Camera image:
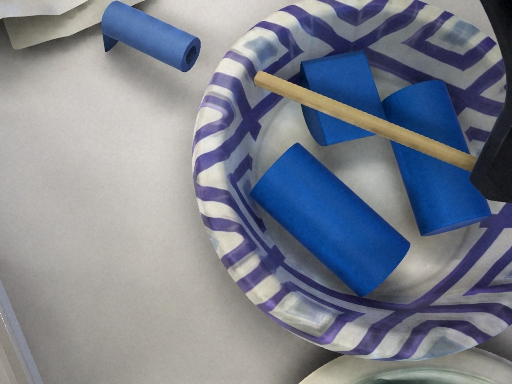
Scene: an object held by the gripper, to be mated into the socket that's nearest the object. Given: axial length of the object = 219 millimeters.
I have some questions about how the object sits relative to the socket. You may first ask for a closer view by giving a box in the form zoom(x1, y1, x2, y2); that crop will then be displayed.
zoom(140, 0, 310, 170)
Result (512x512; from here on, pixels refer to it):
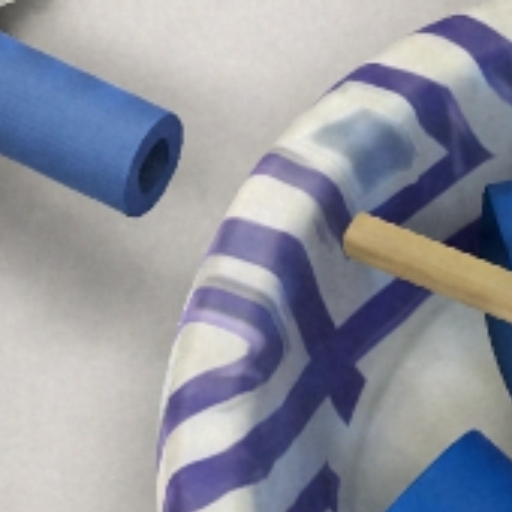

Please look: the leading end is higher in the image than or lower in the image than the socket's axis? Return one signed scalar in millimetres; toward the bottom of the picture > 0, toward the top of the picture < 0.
-3.1

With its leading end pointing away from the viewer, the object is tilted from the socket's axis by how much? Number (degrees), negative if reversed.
6

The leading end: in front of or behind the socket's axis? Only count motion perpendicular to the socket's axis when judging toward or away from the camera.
In front

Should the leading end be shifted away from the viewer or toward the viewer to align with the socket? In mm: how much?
Away, 6.8 mm
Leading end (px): [352, 233]
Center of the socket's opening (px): [154, 166]
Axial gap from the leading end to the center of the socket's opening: 31.1 mm
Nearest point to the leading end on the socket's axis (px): [356, 261]
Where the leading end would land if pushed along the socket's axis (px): [144, 135]
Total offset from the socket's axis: 7.5 mm
